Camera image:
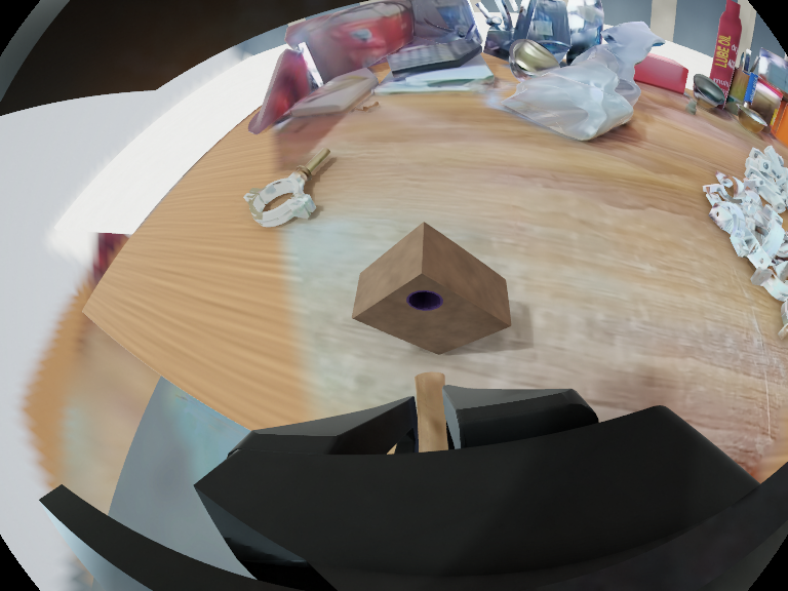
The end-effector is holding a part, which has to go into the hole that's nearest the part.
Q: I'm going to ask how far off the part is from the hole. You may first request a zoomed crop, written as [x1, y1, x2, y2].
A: [290, 220, 530, 460]
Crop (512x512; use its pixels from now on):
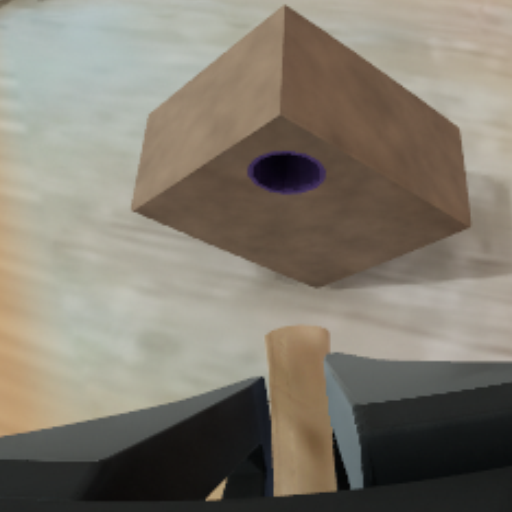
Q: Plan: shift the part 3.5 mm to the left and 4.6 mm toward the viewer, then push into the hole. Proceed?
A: Not yet. That move goes the wrong way. Swing the part's back end 7° to the left, pivoting on its leading end. Move the part 3.5 mm to the left and 4.6 mm away from the viewer. Then guide it straight in.
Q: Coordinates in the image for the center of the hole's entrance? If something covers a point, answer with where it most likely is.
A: x=286, y=173
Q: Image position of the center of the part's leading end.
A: x=297, y=336
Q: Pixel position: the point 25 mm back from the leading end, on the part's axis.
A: x=306, y=474
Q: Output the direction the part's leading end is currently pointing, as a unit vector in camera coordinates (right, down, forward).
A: [-0.02, -0.82, 0.56]
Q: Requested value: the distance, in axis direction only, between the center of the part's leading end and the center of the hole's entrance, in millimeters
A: 37.5 mm
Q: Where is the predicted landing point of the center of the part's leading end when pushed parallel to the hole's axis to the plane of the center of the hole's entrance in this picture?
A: x=303, y=162
